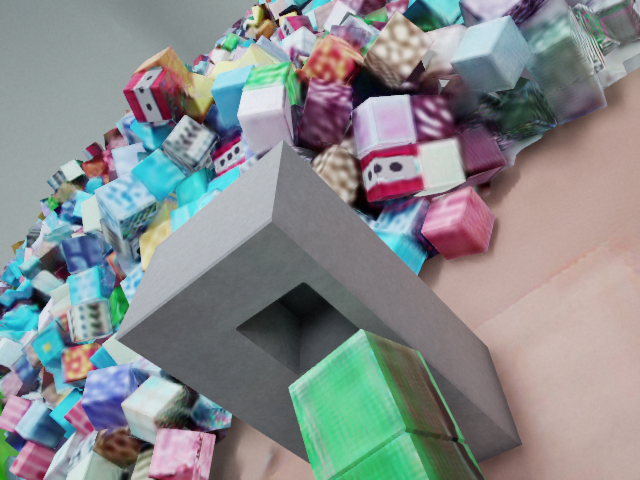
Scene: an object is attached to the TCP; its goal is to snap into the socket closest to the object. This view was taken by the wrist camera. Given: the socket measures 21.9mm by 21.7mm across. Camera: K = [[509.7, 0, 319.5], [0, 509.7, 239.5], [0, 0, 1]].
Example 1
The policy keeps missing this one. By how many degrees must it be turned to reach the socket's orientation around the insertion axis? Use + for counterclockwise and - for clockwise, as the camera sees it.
-4°
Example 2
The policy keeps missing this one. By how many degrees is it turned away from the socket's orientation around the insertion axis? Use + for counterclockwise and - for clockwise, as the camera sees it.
4°
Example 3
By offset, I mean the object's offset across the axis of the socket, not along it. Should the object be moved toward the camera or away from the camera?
away from the camera
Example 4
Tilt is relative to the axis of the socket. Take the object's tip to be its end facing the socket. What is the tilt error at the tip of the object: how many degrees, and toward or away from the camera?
11° toward the camera
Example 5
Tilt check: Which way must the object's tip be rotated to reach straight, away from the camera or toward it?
The tip must be rotated 11° away from the camera.
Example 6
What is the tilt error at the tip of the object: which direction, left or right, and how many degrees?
Left, 17°
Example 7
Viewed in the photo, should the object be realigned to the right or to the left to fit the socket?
Left
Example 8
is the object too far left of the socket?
no
